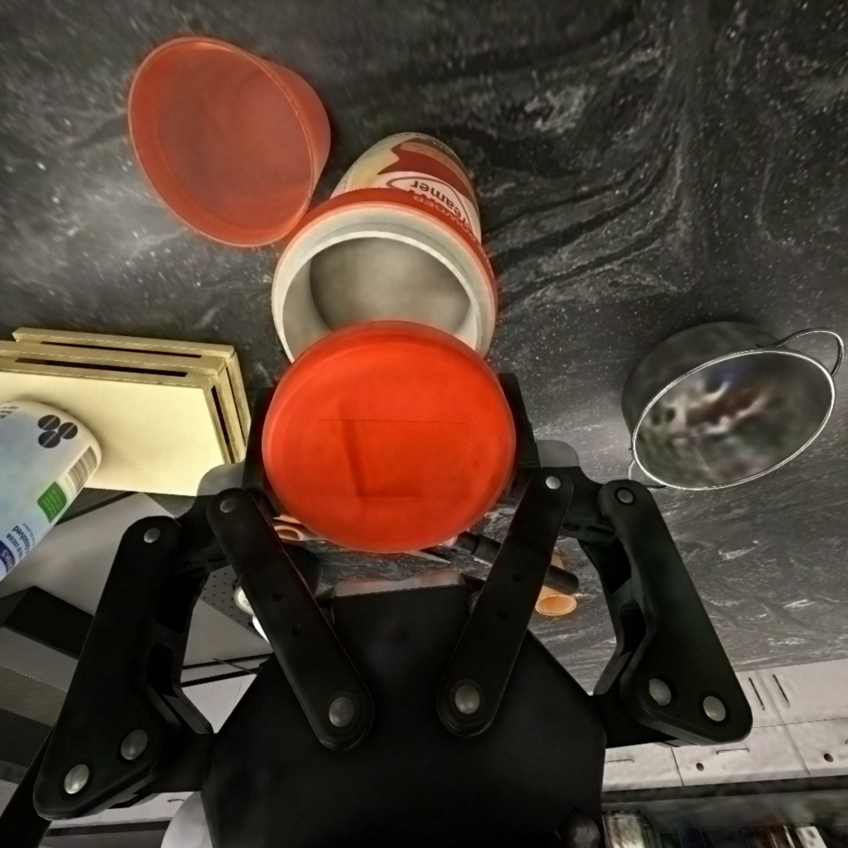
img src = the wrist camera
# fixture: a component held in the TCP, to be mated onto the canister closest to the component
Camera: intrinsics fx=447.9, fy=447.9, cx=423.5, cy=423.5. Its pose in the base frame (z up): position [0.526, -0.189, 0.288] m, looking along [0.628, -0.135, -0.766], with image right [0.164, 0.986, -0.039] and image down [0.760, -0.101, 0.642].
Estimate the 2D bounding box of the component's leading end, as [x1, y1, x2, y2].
[269, 319, 508, 528]
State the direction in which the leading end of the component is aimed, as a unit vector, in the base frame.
[0.16, -0.15, -0.98]
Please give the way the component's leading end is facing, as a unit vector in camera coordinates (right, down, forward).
[-0.08, -0.49, 0.87]
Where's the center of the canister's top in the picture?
(379, 337)
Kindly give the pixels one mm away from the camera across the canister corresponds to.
2.8
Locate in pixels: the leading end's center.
(391, 437)
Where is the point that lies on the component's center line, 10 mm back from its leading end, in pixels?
(392, 455)
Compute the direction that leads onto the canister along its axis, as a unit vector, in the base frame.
[0.00, 0.00, -1.00]
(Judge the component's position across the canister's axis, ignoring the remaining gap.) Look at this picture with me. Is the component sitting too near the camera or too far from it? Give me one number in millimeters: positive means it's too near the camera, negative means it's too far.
-22 mm
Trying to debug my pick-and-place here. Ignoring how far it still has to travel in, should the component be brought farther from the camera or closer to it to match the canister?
Closer
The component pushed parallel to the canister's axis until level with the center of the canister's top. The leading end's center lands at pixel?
(397, 396)
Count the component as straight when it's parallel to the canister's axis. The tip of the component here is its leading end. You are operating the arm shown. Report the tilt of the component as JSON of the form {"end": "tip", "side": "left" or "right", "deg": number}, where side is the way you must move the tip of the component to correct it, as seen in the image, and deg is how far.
{"end": "tip", "side": "right", "deg": 4}
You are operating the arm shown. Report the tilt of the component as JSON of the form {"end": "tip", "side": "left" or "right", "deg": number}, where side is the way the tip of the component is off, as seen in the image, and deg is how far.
{"end": "tip", "side": "left", "deg": 4}
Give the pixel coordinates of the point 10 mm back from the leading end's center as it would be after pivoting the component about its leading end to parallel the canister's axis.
(388, 460)
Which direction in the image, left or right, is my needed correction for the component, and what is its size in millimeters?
Left, 9 mm
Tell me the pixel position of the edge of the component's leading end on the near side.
(412, 321)
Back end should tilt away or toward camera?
away
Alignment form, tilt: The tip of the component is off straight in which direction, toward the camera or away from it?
The tip is off straight by 12° away from the camera.
